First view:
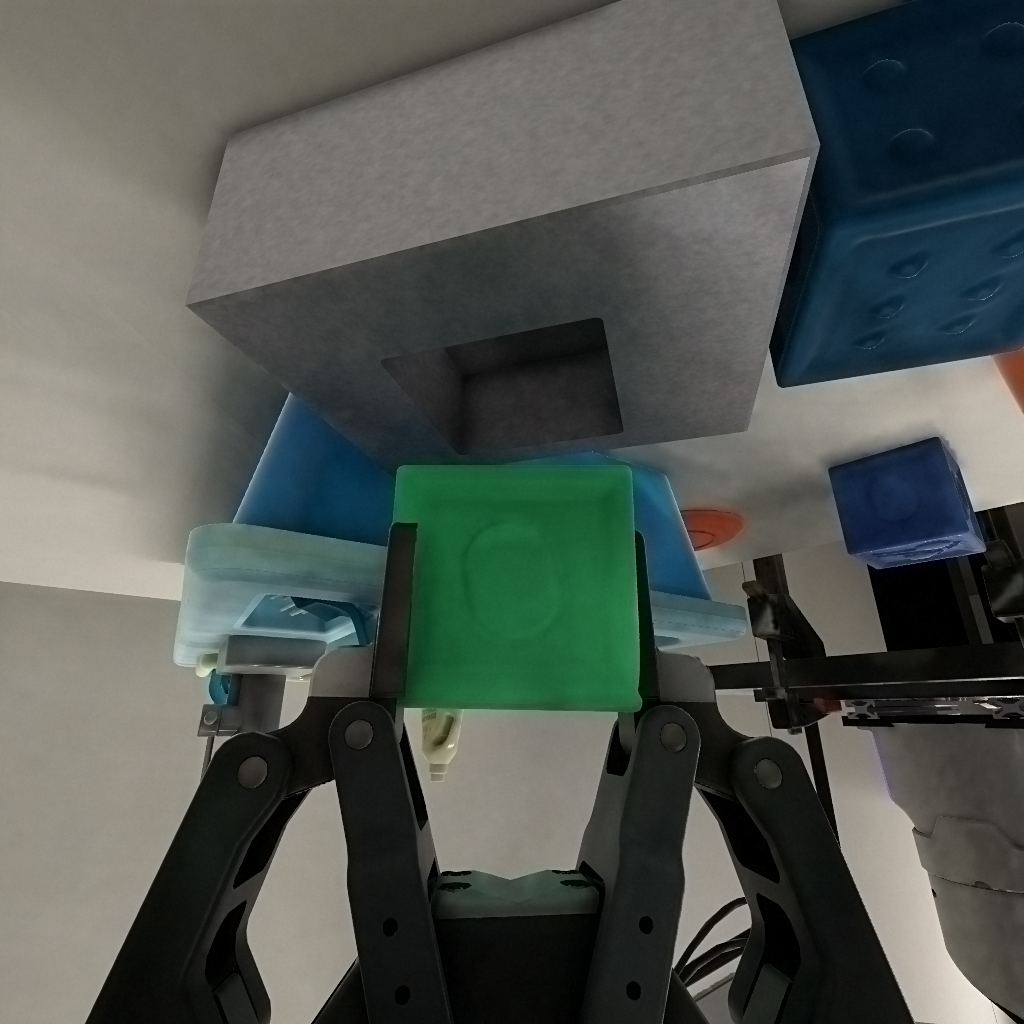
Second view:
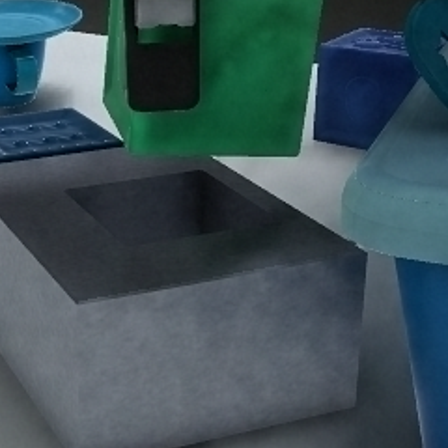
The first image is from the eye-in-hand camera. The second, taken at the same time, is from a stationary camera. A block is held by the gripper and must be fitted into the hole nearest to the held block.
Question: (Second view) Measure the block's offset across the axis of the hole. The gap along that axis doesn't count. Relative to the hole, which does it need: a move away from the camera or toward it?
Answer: toward

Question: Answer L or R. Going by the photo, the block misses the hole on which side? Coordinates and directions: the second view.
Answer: R

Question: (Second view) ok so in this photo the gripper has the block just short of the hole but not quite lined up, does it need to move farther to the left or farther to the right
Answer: farther to the left

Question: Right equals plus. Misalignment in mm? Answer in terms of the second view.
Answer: 8.6 mm

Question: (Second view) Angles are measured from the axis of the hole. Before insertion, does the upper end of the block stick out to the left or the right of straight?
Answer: right

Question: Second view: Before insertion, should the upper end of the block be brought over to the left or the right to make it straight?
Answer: left

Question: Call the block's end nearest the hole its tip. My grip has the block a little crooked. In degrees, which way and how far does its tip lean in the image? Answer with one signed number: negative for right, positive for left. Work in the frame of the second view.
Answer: 4.4°
